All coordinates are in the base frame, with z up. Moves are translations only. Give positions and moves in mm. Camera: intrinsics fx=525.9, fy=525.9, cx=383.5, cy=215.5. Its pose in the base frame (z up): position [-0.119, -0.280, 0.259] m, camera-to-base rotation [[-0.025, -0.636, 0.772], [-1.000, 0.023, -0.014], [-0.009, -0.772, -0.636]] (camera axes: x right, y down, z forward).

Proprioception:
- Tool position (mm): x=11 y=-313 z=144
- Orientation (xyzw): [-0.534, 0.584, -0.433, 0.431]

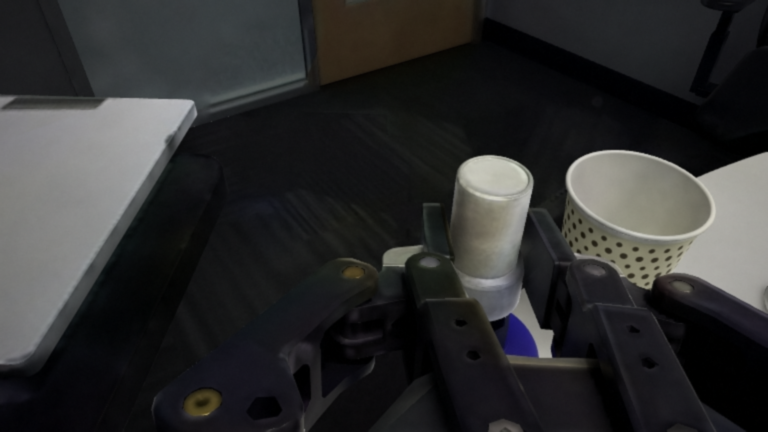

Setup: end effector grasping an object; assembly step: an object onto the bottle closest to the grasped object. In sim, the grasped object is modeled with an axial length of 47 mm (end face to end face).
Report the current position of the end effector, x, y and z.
x=11 y=-313 z=144
